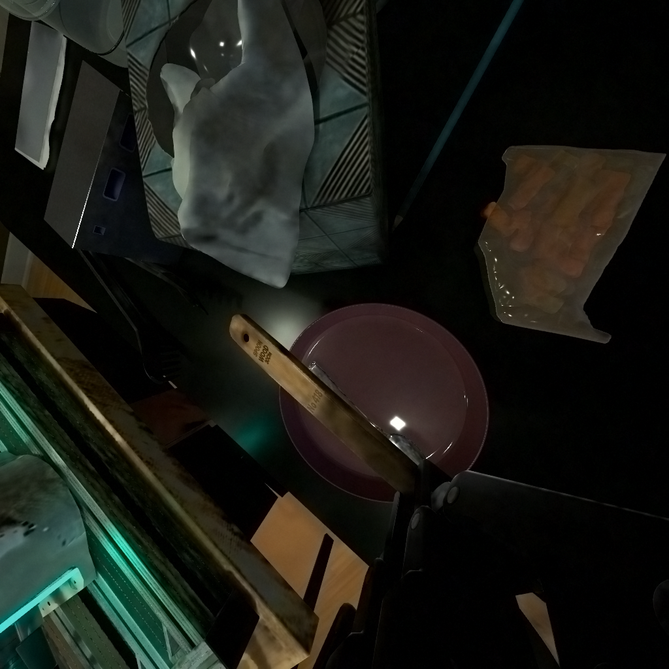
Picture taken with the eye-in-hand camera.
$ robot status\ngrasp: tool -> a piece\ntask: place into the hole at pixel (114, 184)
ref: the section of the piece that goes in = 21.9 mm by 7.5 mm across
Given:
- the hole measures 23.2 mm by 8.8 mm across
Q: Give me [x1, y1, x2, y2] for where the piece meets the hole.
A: [30, 130, 370, 470]
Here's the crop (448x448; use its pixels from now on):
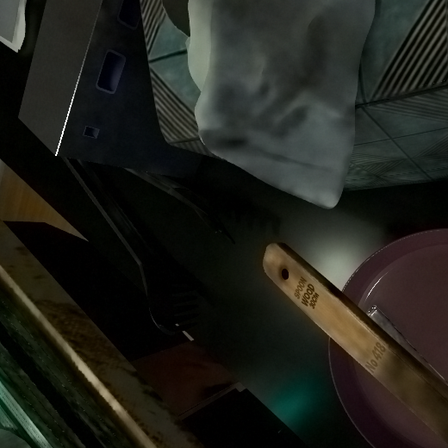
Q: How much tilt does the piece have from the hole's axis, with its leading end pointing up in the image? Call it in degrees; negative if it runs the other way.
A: -1
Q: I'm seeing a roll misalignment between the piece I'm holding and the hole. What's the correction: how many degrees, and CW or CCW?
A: 9° CW
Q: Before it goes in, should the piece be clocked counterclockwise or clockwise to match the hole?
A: clockwise
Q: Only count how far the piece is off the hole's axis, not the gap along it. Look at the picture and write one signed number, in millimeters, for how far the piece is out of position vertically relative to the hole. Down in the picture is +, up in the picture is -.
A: +15.8 mm
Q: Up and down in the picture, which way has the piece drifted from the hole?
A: Down
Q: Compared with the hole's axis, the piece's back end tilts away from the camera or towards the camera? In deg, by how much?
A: Towards, 15 deg
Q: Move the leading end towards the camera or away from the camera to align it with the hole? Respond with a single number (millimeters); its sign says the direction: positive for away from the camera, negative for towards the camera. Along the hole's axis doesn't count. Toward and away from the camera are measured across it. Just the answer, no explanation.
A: -12.6
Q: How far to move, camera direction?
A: 12.6 mm toward the camera.
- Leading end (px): x=269, y=252
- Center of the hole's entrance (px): x=110, y=72
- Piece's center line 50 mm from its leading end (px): x=323, y=303
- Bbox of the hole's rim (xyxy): [96, 50, 125, 92]
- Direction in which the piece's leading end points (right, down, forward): [-0.74, -0.54, 0.39]
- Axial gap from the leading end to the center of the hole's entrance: 156.8 mm
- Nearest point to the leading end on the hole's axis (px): x=281, y=225
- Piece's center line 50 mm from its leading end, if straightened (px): x=330, y=309
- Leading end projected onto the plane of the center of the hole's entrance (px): x=108, y=103
